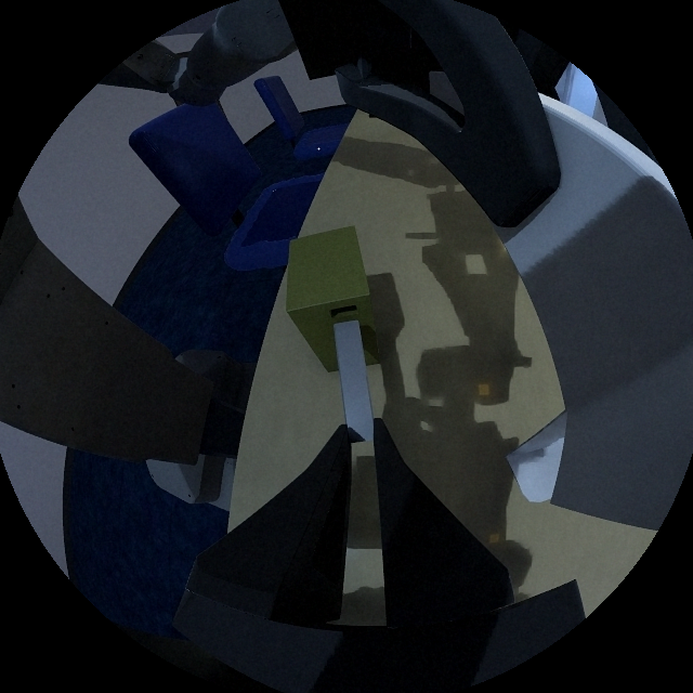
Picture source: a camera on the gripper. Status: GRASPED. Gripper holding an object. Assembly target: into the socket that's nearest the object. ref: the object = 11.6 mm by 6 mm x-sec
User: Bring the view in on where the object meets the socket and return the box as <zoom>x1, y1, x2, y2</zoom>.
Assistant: <zoom>280, 280, 410, 410</zoom>
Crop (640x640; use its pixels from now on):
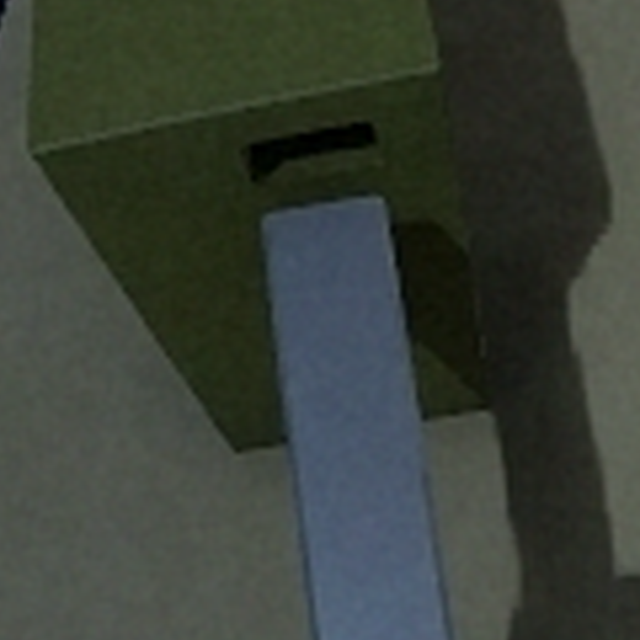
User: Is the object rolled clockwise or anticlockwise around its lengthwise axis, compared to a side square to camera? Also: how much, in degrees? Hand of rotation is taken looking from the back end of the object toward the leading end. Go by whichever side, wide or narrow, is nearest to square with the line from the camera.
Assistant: Anticlockwise, 3°
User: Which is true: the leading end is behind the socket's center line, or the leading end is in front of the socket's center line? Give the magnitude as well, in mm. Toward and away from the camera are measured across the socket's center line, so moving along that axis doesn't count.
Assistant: Behind, 2.8 mm
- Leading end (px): (325, 219)
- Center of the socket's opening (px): (311, 155)
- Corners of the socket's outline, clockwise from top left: (236, 146), (372, 119), (383, 163), (254, 188)
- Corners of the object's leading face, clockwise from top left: (259, 214), (383, 194), (388, 223), (270, 243)
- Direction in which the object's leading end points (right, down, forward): [-0.12, -0.91, 0.39]
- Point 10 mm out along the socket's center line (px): (322, 243)
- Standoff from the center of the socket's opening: 5.6 mm
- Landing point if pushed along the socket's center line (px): (319, 170)
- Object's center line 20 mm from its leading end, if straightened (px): (349, 412)
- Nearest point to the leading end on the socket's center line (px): (317, 203)
